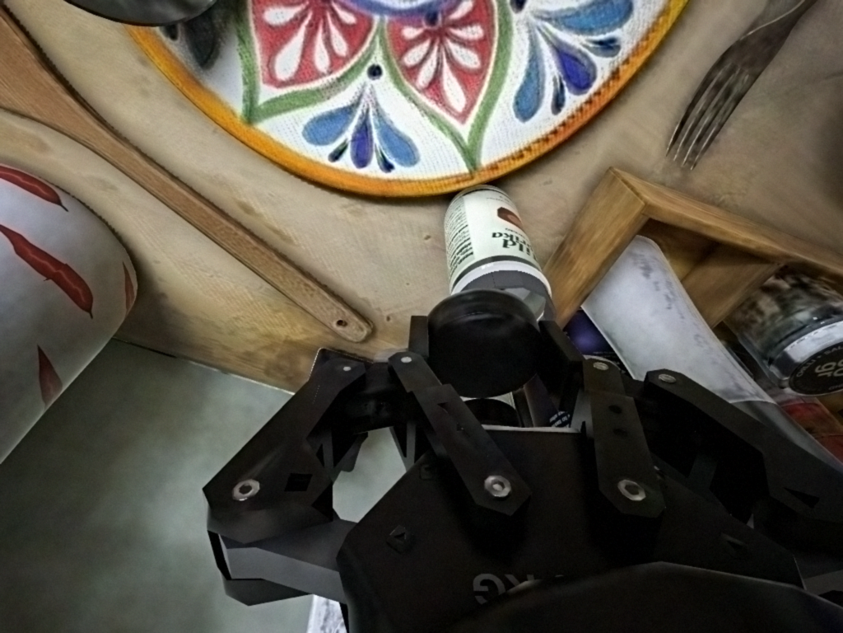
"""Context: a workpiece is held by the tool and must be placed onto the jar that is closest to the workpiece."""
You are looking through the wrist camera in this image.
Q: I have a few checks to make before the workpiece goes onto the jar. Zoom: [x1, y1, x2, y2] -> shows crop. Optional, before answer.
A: [320, 250, 570, 500]
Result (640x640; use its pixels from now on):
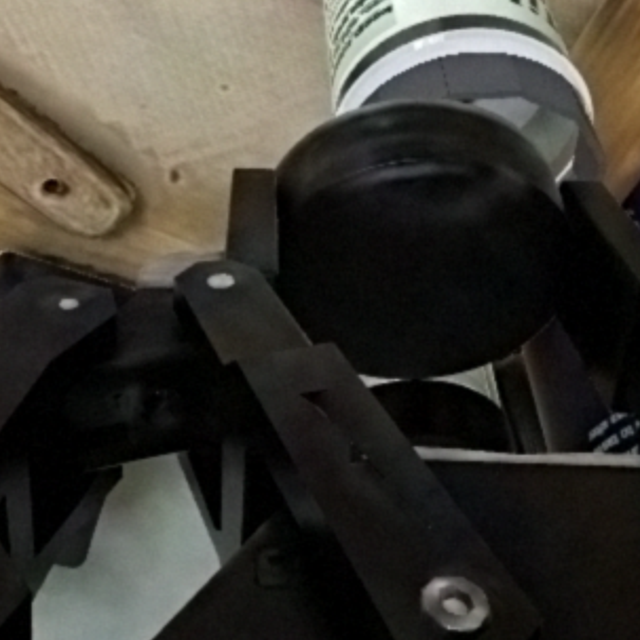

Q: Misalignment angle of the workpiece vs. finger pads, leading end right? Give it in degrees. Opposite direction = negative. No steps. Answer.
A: 0

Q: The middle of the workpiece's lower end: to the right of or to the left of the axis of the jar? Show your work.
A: Leading end at (407, 217), jar at (474, 193)
Gap along the axis ≈ 2.5 mm
Pushed straight on, it lands at (406, 207)
Its miss has a component of 69.8 px left
Scale that way ≈ 5.77 px/mm
Offset = 69.8 / 5.77 = 12.1 mm
Final answer: Left

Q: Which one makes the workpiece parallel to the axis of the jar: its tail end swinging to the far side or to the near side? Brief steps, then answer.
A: If it were straight, the workpiece would be seen about 44° from end-on
It's seen about 42° from end-on
Its tail end leans 44 - 42 = 2° to the near side, so its leading end points to the far side
Final answer: Far side

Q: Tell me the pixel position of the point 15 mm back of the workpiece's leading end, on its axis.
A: (417, 277)

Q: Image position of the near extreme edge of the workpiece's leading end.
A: (379, 100)

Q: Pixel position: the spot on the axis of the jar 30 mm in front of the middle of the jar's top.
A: (507, 326)

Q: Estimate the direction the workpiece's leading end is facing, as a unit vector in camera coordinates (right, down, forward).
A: [0.01, -0.62, 0.78]

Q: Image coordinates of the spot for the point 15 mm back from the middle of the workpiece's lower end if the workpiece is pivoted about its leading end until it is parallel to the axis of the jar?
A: (418, 280)
